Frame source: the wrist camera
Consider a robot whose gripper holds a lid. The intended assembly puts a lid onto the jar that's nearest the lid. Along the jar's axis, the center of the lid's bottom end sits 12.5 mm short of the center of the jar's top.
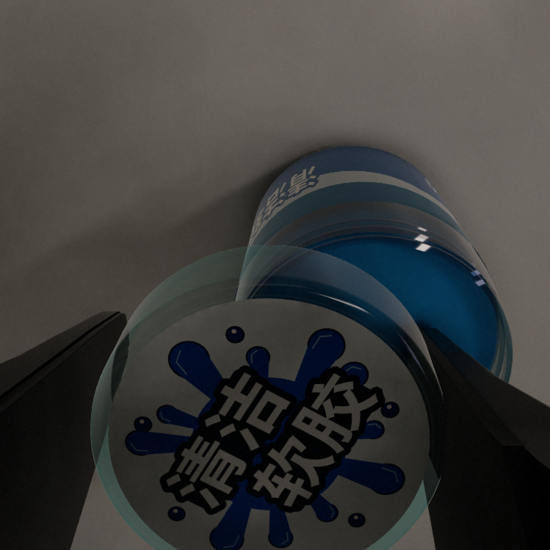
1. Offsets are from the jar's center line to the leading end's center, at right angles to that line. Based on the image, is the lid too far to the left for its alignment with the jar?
Yes
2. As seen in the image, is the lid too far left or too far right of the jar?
Too far left
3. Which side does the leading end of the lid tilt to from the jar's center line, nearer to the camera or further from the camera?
Further
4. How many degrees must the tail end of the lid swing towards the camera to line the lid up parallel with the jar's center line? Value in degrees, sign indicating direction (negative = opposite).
-3
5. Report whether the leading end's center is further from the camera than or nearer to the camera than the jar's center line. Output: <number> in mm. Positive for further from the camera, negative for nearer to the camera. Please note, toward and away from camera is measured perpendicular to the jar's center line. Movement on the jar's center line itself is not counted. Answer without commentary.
-2.7
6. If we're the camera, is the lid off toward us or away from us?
toward us
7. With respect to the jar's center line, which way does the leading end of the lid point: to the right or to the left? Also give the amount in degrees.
Left, 1°
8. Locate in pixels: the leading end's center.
[272, 395]
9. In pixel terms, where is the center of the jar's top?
[371, 367]
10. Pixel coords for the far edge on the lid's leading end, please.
[281, 528]
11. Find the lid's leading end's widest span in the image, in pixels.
321 px
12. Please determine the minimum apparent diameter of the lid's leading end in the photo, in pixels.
282 px
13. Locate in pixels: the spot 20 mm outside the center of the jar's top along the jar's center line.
[381, 427]
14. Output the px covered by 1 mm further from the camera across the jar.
3.8
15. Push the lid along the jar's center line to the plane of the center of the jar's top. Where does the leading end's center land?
[275, 360]
